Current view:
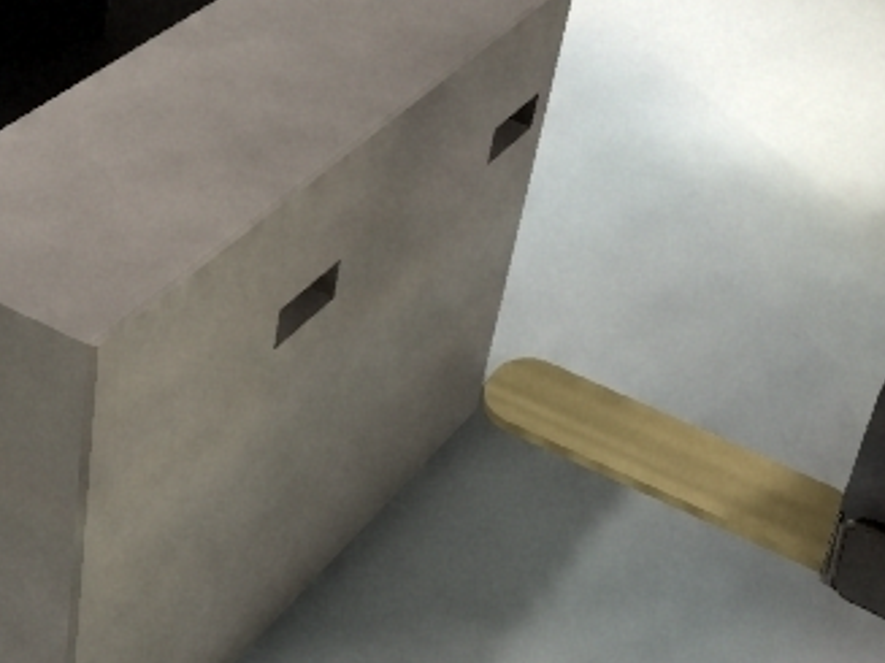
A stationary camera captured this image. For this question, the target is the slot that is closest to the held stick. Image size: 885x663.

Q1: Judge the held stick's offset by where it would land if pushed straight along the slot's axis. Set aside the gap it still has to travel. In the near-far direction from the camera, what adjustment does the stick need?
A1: Move it nearer the camera.
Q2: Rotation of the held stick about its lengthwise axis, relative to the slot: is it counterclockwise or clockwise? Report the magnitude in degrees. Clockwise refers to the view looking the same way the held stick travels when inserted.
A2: Counterclockwise, 14.5°
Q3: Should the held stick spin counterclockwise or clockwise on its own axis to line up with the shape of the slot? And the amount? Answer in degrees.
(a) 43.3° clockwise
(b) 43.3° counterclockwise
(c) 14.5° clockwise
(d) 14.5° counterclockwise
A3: c
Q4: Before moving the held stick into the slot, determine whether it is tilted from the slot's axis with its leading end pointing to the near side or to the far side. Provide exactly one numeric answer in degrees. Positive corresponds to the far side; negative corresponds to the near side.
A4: 1.2
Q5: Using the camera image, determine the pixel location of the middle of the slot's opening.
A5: [307, 304]
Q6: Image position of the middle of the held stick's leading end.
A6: [490, 379]
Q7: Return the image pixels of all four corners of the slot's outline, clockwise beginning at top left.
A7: [279, 310], [340, 259], [334, 298], [273, 350]
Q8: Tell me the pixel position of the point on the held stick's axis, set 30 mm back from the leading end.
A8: [750, 495]
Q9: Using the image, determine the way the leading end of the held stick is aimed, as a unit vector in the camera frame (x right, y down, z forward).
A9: [-0.86, -0.42, 0.28]
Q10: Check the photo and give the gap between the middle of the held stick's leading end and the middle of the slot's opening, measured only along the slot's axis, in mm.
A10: 22 mm
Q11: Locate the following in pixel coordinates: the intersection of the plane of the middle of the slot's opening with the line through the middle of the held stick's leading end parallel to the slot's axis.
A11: [314, 300]
